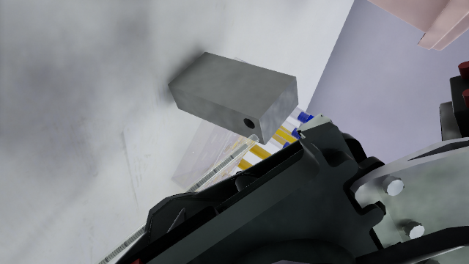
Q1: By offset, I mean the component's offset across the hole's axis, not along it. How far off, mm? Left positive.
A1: -9 mm
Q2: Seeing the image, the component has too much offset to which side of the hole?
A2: The right
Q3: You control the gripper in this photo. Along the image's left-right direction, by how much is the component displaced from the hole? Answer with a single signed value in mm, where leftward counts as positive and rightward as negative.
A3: -9 mm
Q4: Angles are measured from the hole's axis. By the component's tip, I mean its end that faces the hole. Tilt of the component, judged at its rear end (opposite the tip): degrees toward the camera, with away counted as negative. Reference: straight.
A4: -19°
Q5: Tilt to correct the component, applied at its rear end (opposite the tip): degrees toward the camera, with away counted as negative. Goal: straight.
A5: 19°
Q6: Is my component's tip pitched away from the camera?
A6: No.
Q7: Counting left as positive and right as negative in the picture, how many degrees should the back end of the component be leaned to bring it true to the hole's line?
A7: -10°
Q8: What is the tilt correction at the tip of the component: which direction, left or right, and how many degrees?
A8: Left, 10°
